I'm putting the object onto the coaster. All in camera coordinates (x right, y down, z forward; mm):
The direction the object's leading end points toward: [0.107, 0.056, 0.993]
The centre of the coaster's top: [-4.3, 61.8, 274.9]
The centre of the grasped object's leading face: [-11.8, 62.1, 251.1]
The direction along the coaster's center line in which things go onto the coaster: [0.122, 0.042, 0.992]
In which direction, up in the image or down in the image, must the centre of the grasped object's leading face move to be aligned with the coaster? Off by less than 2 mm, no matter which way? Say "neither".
neither
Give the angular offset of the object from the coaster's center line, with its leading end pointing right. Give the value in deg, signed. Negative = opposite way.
-1
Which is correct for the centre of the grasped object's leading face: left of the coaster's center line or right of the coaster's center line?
left
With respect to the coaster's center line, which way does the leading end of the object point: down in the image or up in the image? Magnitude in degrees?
1 degree down
